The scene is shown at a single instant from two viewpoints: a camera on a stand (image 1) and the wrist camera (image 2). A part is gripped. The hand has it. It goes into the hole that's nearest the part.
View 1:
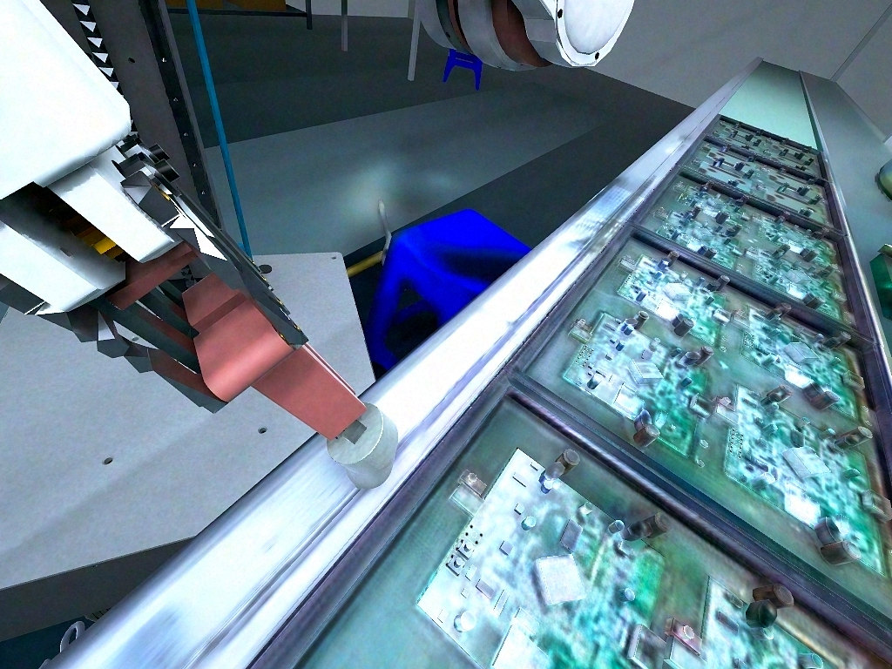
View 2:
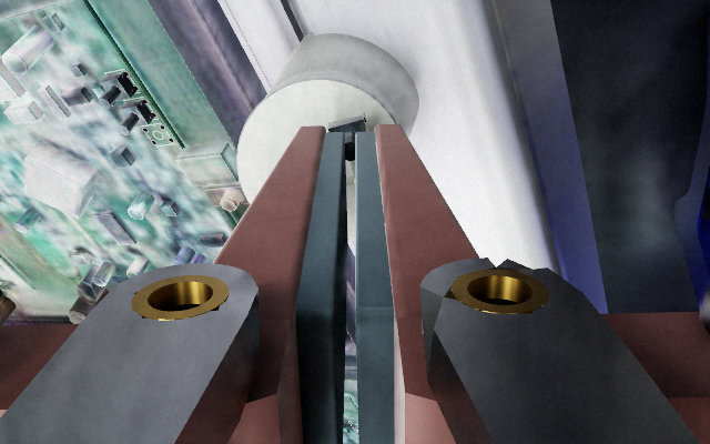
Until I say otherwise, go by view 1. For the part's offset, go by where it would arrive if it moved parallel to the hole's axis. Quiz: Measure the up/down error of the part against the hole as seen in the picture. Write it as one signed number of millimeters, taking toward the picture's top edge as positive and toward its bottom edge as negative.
-4 mm
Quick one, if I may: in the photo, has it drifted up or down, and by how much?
Down, 4 mm
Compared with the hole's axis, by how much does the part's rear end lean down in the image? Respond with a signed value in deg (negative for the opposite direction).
-6
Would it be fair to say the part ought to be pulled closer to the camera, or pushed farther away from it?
pulled
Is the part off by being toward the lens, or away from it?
Away from the lens, 7 mm.
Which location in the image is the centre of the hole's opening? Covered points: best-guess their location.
(354, 431)
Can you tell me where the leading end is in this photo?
(337, 431)
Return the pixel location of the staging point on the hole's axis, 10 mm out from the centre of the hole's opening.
(342, 422)
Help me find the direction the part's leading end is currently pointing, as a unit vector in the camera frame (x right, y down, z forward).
[0.29, 0.65, 0.70]
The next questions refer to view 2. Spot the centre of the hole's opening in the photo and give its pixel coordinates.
(321, 165)
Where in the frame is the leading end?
(350, 131)
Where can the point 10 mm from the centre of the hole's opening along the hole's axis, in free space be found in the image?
(317, 179)
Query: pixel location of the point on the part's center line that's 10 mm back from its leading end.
(350, 150)
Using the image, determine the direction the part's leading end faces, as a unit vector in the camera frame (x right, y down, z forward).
[0.00, -0.41, 0.91]
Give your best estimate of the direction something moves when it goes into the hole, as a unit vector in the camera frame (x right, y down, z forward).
[0.02, -0.32, 0.95]
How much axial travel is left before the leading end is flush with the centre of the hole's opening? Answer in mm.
2 mm
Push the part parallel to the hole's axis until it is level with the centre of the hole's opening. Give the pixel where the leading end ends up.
(351, 129)
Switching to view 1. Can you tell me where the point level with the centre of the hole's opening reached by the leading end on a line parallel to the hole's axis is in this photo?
(339, 433)
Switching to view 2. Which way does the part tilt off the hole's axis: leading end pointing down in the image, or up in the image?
Up
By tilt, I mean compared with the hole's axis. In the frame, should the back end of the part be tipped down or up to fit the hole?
up
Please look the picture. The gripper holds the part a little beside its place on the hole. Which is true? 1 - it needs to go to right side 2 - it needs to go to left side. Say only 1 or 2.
2
